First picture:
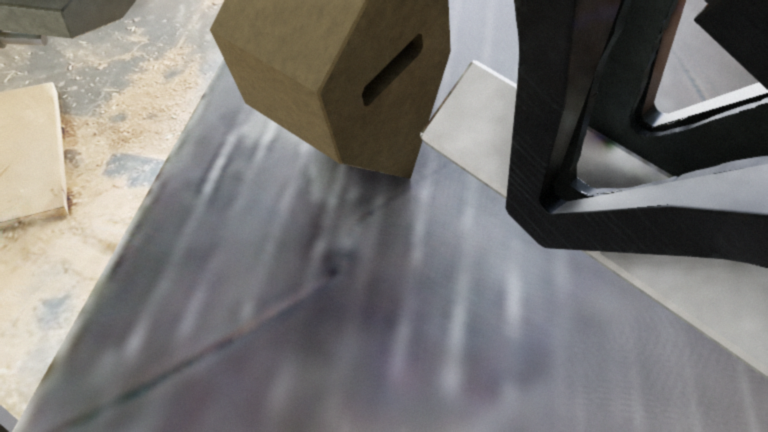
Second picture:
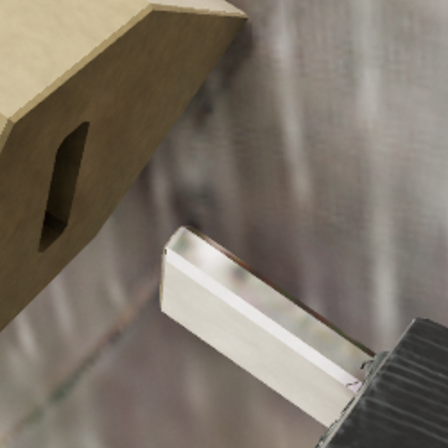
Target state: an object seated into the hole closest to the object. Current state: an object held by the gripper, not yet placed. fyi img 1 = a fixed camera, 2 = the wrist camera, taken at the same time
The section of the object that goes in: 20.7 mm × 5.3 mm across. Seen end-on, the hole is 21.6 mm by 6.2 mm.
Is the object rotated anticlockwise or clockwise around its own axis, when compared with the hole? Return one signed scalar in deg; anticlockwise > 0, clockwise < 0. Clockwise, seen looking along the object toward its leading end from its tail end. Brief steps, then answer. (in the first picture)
Across its leading end, its midline runs from (416, 135) to (474, 61)
Matched to the hole, that would run from (414, 127) to (475, 70)
So it's rolled about 19° anticlockwise
Answer: 19
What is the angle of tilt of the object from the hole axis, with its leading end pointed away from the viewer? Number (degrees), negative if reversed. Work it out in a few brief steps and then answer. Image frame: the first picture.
If it were straight, the object would be seen about 65° from end-on
It's seen about 66° from end-on
Its tail end leans 66 - 65 = 1° away from the viewer, so its leading end points toward the viewer
Answer: -1
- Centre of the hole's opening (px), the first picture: (393, 69)
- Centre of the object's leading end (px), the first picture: (445, 98)
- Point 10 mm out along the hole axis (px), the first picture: (428, 88)
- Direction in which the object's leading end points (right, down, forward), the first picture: [-0.72, -0.58, 0.38]
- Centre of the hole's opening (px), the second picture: (62, 190)
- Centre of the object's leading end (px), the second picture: (164, 262)
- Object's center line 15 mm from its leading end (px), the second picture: (270, 333)
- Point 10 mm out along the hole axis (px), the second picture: (130, 235)
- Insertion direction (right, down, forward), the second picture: [-0.83, -0.53, 0.14]
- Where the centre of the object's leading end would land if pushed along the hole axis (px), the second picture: (60, 194)
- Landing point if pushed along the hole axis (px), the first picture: (392, 69)
